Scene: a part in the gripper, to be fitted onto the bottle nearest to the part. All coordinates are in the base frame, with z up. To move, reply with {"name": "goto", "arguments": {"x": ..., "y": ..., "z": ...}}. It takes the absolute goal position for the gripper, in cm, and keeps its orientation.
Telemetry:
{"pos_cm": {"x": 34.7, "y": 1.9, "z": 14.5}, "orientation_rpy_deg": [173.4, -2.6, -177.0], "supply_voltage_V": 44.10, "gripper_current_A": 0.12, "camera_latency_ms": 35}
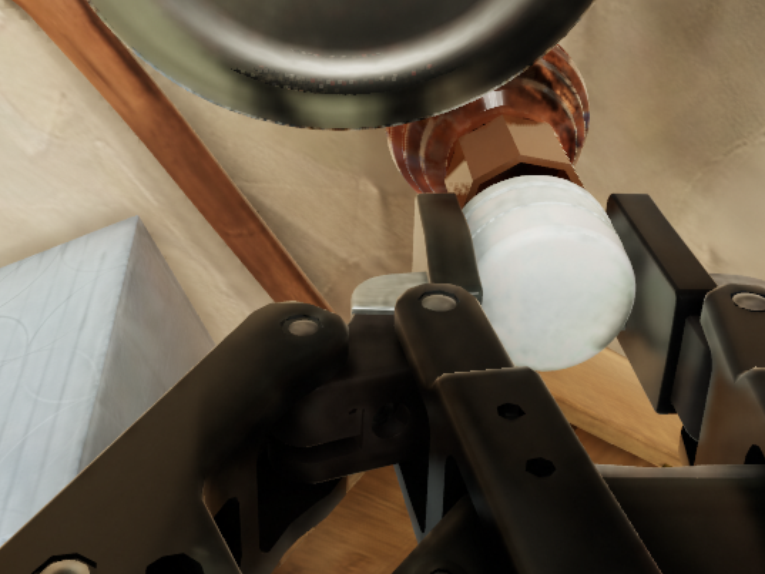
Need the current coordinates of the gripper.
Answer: {"x": 34.7, "y": 1.9, "z": 14.5}
